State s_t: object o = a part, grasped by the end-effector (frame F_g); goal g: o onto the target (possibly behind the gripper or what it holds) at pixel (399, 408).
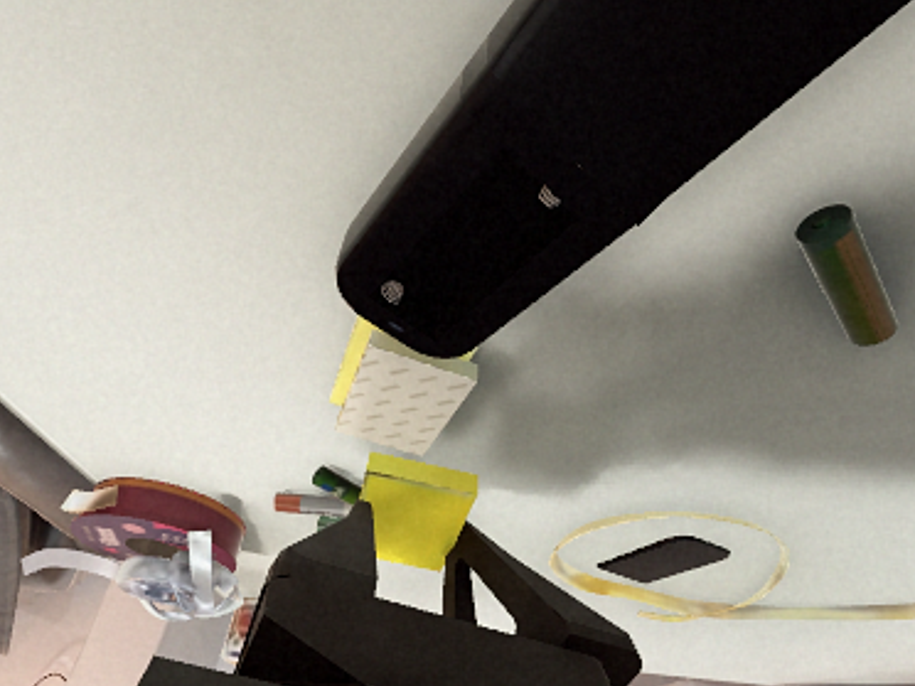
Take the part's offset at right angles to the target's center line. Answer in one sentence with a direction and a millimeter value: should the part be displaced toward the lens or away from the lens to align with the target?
It should be displaced 21.1 mm toward the lens.
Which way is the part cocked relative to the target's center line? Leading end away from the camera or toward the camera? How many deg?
Away, 11°
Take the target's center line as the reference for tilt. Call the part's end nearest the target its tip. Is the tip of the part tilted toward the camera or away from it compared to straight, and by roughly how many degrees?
Away from the camera, 11°
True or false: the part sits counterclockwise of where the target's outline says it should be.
True.
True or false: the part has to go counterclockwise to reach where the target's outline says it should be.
False.
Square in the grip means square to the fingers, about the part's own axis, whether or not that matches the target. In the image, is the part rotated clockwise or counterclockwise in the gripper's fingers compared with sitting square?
counterclockwise
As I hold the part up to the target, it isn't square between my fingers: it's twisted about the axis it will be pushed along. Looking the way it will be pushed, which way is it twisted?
Counterclockwise
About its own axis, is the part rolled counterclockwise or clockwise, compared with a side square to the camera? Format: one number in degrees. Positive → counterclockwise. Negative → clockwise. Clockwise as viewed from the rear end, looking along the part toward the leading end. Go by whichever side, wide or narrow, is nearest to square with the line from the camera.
-7
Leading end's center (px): (409, 507)
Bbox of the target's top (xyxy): [334, 344, 476, 456]
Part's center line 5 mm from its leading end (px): (408, 518)
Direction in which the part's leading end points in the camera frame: [0.10, -0.69, 0.71]
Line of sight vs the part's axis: 52°
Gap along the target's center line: 0.0267 m
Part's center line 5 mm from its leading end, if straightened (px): (408, 520)
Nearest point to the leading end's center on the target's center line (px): (388, 473)
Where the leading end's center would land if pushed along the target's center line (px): (417, 445)
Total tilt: 11°
